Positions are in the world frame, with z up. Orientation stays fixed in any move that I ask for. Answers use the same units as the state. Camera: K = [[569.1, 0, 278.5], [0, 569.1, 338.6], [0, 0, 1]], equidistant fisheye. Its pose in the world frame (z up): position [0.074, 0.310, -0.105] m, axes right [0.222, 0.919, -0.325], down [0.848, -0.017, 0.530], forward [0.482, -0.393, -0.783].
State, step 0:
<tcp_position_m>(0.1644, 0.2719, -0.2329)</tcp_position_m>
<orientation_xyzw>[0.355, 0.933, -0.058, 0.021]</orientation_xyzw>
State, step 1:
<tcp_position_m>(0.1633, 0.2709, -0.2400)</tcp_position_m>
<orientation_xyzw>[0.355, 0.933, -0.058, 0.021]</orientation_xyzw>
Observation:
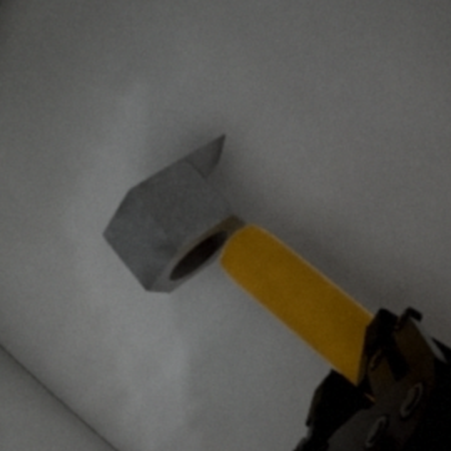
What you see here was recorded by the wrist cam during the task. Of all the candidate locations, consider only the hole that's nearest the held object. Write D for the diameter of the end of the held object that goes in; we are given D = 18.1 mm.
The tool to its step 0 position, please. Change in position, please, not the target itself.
(0.0011, 0.0010, 0.0071)
